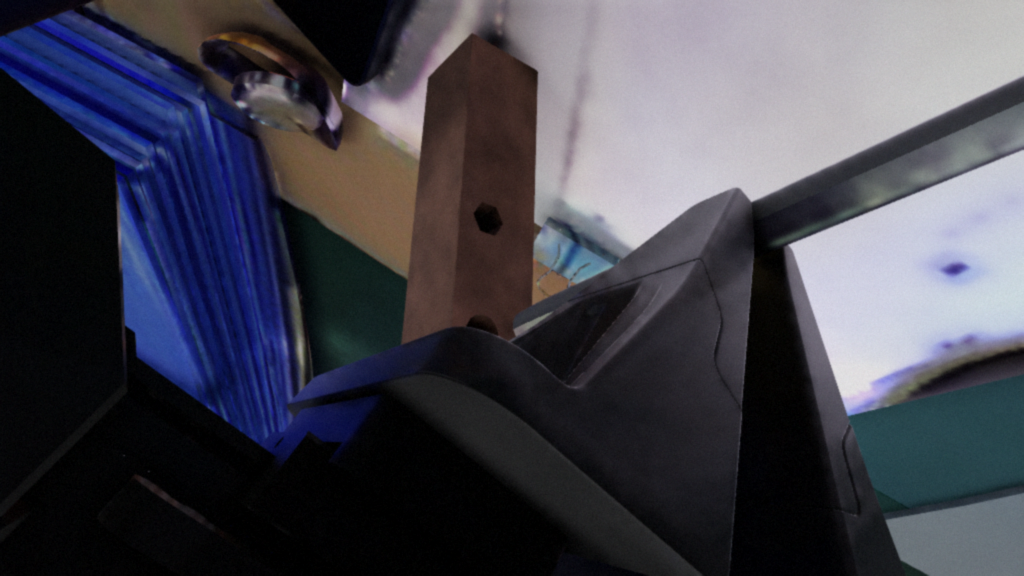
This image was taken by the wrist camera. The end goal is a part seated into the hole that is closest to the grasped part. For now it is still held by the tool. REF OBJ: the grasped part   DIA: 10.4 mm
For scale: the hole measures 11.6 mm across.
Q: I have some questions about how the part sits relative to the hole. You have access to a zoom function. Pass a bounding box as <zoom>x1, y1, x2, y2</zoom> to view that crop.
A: <zoom>440, 280, 570, 410</zoom>
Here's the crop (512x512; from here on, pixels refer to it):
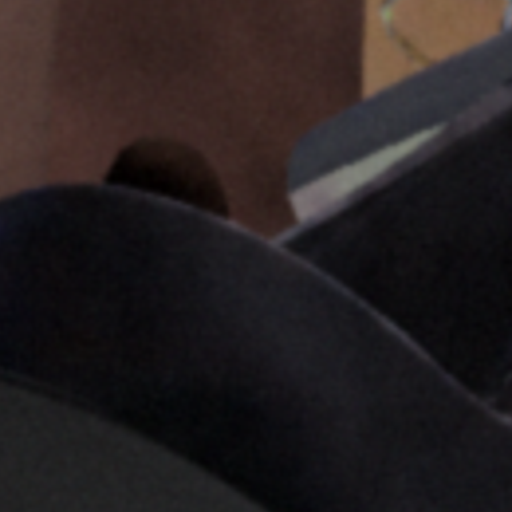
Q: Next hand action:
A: Tilt the part's rear end 5° toward the bottom of the picture, pivoting on its leading end. Move the part 2.3 mm toward the top of the picture and 0.8 mm nearer to the camera. Then slide it straight in.
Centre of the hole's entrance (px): (166, 210)
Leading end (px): (333, 195)
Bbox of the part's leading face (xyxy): [277, 129, 387, 263]
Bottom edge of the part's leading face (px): (357, 262)
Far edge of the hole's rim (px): (225, 193)
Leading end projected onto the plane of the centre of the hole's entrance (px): (184, 238)
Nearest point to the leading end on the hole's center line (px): (314, 165)
